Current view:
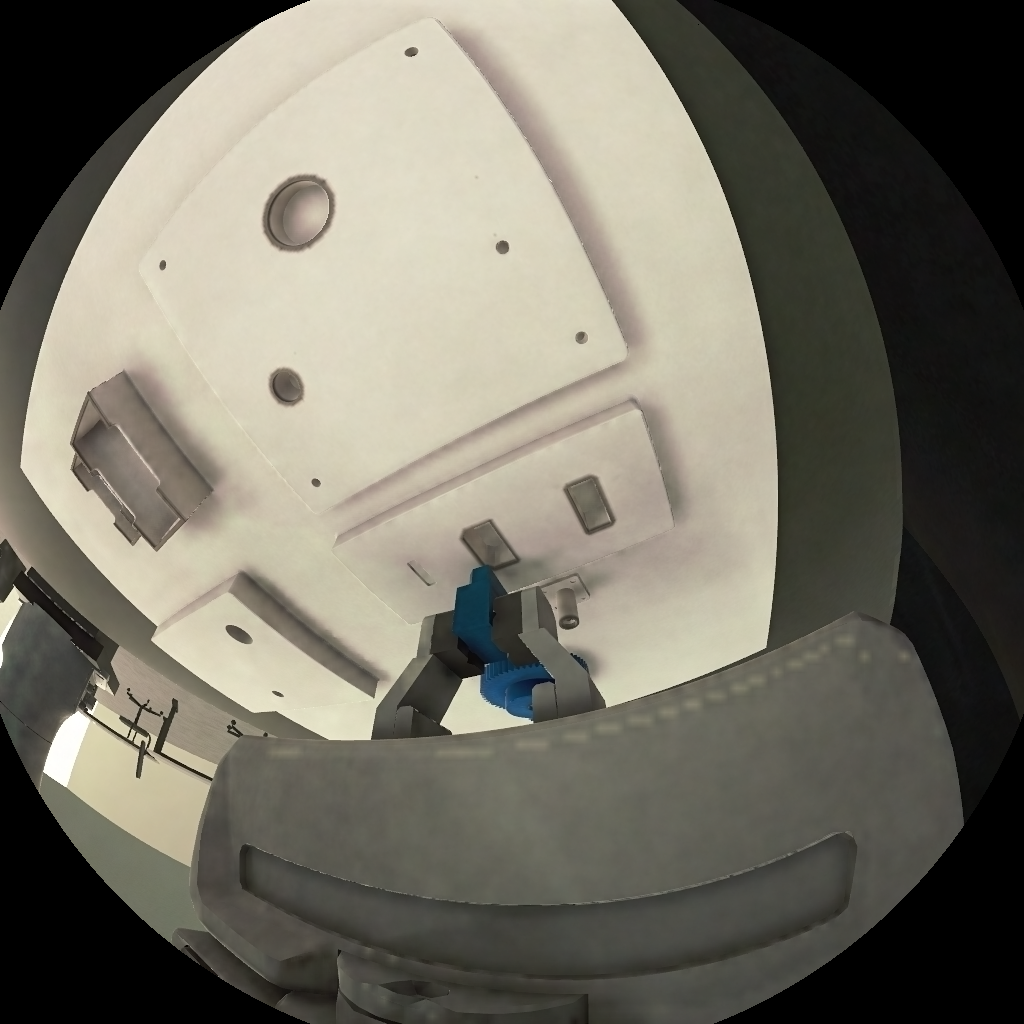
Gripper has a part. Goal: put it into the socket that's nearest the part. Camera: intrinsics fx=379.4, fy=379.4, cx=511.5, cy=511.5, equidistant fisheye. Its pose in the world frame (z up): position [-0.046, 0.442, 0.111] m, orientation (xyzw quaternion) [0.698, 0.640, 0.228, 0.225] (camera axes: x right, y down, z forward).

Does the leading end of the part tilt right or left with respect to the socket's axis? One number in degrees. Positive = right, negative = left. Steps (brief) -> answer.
Leading end at [488, 582]
20 mm back along its center line: [486, 629]
If it were straight, that would be at [487, 629]
The difference has a component of 1.1 px left
At about 3.2 px/mm, that's 1.1 / 3.2 = 0.3 mm
Its back end leans asin(0.3 / 20) = 1° that way, so its leading end points right
Answer: 1
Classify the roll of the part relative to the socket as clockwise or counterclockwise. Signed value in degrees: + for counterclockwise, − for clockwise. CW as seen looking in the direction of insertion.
-4
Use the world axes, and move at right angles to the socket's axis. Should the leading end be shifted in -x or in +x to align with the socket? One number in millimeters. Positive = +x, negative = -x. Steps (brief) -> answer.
Move right ≈ -0.2 mm, along [0.13, 0.99, 0.00]
Move away from the camera ≈ -10.7 mm, along [0.99, -0.13, 0.00]
x: -0.2 × 0.13 + -10.7 × 0.99 = -10.6 mm
Answer: -10.6
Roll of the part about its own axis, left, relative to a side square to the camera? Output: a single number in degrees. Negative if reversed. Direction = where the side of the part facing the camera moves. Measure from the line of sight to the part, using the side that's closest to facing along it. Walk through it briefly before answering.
Across its leading end, its midline runs from [478, 585] to [498, 579]
Square to the camera, that would run from [477, 582] to [499, 583]
So it's rolled about 28° left
Answer: 28
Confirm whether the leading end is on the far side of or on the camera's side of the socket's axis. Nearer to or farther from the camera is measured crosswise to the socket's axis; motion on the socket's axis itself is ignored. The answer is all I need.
Far side
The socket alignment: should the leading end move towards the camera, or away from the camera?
Towards
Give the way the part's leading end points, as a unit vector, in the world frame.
[0.00, 0.02, -1.00]
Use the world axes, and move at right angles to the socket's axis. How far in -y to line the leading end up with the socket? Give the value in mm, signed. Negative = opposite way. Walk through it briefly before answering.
Move right ≈ -0.2 mm, along [0.13, 0.99, 0.00]
Move away from the camera ≈ -10.7 mm, along [0.99, -0.13, 0.00]
y: -0.2 × 0.99 + -10.7 × -0.13 = 1.2 mm
Answer: -1.2
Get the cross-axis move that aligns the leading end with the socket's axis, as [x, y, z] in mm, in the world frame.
[-10.6, 1.2, 0.0]
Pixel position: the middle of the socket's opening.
[488, 547]
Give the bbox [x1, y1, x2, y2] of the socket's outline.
[463, 523, 515, 567]
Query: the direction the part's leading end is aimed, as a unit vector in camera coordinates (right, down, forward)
[-0.01, -0.61, 0.80]
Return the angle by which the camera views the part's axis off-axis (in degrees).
48
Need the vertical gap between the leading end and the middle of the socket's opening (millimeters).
6.5
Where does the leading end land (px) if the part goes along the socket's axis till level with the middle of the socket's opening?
[488, 569]
